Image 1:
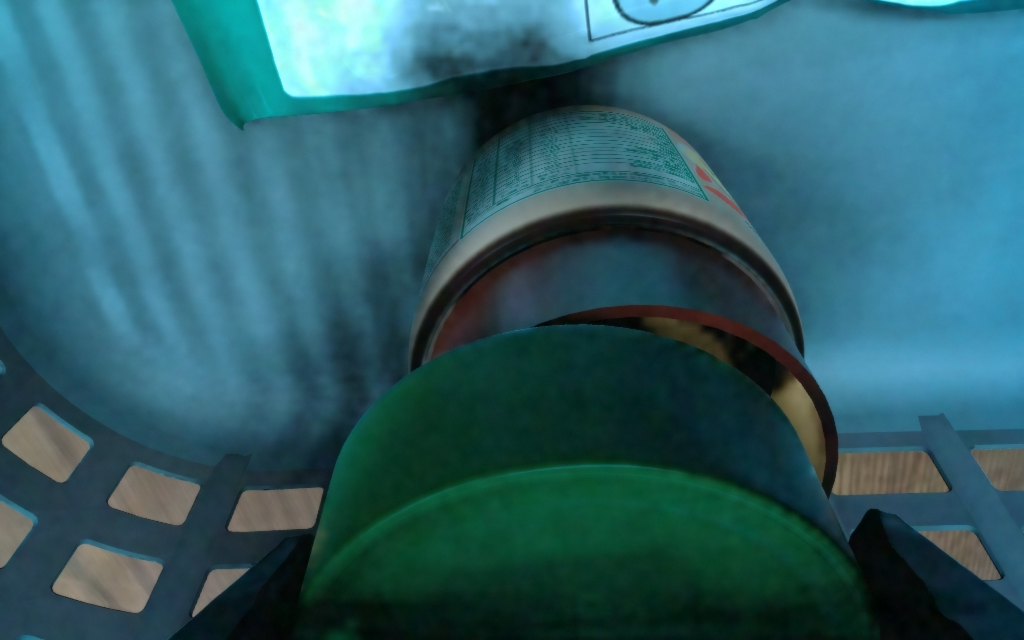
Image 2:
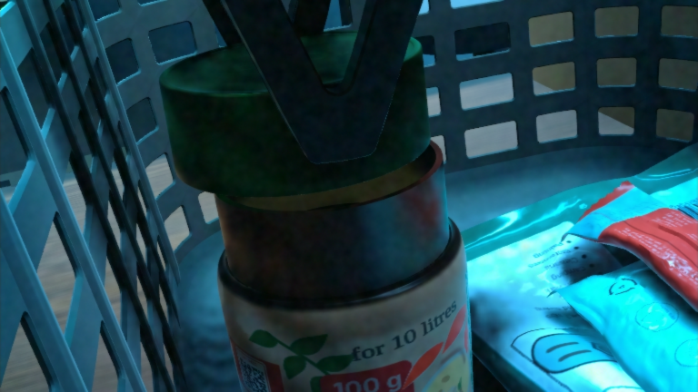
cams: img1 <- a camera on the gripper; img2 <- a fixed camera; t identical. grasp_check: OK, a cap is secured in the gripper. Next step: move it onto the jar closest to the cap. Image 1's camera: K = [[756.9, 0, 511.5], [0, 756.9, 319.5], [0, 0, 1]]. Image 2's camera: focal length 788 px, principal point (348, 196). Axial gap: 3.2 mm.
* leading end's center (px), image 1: (568, 528)
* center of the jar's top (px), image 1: (623, 486)
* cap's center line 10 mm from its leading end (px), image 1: (573, 586)
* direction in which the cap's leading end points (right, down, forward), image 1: [0.00, -0.51, 0.86]
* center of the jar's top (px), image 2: (327, 165)
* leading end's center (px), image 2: (303, 147)
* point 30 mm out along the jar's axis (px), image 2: (310, 49)
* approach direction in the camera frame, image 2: [0.12, 0.92, 0.38]
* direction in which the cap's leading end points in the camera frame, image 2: [0.11, 0.92, 0.38]
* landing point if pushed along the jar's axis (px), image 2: (304, 159)
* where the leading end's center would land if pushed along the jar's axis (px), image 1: (567, 511)

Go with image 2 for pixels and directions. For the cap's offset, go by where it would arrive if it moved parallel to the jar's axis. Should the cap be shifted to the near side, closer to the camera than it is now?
Yes

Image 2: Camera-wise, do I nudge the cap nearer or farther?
nearer

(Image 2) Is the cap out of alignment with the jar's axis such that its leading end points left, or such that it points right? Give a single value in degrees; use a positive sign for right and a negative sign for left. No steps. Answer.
-0.8

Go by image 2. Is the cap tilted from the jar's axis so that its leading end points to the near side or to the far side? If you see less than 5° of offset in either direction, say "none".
none
